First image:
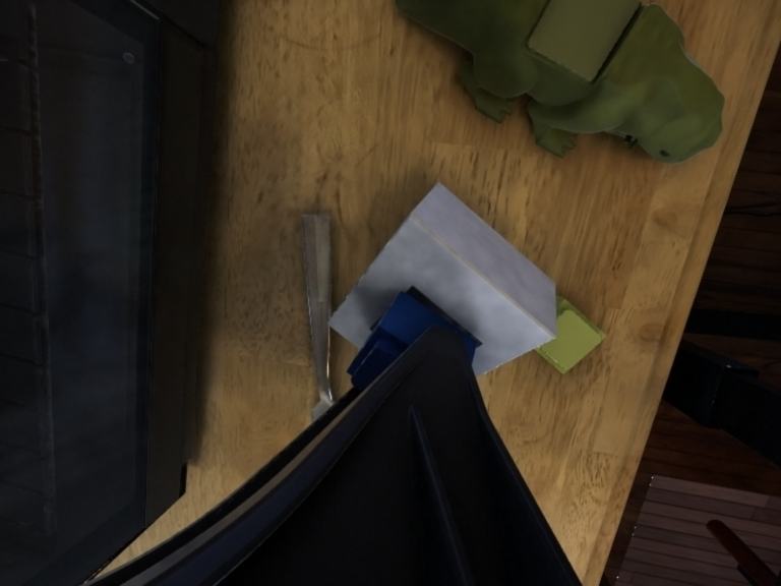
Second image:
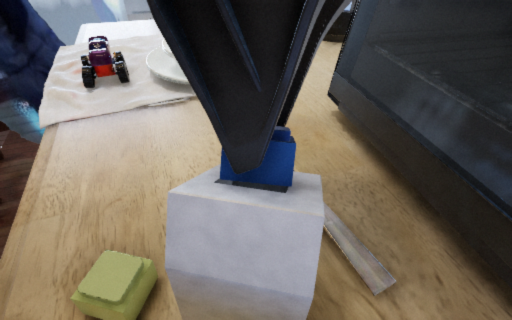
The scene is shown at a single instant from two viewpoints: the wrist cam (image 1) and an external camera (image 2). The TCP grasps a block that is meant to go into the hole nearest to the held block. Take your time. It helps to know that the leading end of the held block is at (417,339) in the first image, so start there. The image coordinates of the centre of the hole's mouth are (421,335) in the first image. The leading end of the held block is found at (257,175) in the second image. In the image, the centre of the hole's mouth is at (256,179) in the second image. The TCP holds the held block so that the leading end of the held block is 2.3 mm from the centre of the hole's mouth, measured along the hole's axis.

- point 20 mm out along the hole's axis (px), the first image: (403,374)
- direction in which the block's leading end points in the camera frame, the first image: [0.37, -0.56, 0.74]
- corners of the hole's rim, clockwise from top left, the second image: (213,182), (233,168), (292,176), (286,193)
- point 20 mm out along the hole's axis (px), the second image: (260,139)
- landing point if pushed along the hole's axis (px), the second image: (257,179)
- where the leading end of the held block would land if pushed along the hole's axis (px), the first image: (419,335)
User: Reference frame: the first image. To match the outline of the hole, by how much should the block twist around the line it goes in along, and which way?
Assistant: Clockwise, 7.0°.
